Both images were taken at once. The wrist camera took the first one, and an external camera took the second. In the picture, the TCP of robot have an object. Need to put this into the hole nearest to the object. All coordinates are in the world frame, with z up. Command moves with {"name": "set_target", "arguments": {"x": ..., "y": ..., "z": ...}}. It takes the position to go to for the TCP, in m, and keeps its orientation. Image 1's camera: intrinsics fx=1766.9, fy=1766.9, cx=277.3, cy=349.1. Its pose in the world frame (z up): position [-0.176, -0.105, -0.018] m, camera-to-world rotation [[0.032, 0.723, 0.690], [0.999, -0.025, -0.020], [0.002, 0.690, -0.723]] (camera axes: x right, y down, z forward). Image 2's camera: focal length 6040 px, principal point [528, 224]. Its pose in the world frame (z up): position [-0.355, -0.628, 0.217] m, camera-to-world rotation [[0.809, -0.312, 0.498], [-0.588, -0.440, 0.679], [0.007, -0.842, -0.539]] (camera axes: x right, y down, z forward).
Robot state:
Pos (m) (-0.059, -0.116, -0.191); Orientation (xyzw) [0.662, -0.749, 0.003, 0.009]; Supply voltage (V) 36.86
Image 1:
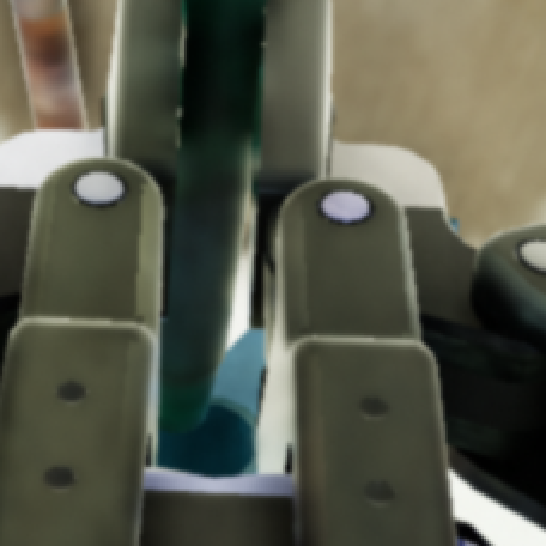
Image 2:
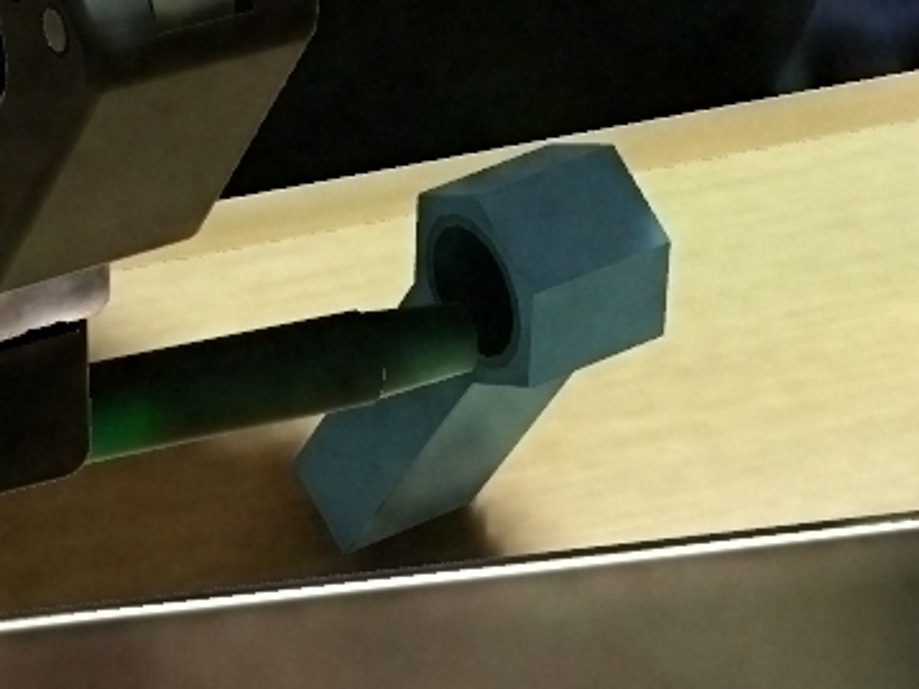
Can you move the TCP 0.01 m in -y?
{"name": "set_target", "arguments": {"x": -0.059, "y": -0.126, "z": -0.191}}

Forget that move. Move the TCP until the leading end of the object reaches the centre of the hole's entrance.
{"name": "set_target", "arguments": {"x": -0.055, "y": -0.113, "z": -0.187}}
